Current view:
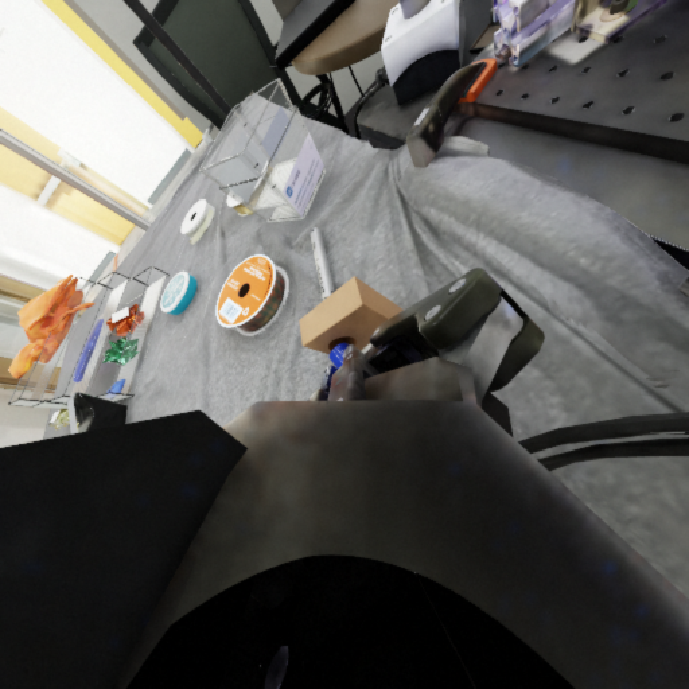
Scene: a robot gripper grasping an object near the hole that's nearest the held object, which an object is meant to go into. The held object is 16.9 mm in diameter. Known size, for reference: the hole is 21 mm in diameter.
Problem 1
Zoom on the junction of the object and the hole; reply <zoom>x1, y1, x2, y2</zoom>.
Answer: <zoom>260, 290, 400, 430</zoom>
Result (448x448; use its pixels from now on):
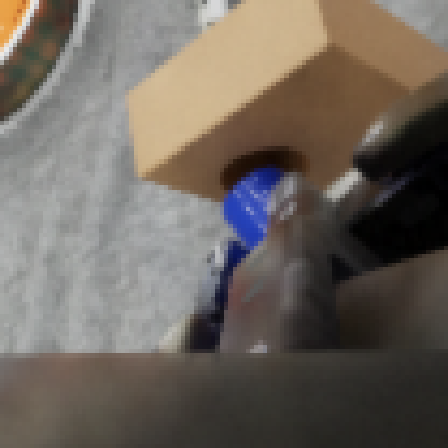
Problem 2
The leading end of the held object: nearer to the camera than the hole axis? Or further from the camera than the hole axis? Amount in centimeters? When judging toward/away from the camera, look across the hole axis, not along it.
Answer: 0.12 cm nearer
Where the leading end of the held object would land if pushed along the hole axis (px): [249, 173]
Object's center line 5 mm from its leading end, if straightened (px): [257, 214]
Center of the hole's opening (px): [265, 172]
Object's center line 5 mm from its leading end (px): [265, 210]
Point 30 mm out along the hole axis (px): [292, 295]
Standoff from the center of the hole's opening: 0.55 cm
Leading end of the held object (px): [253, 194]
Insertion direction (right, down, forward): [-0.19, -0.86, 0.48]
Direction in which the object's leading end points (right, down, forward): [-0.56, -0.66, 0.50]
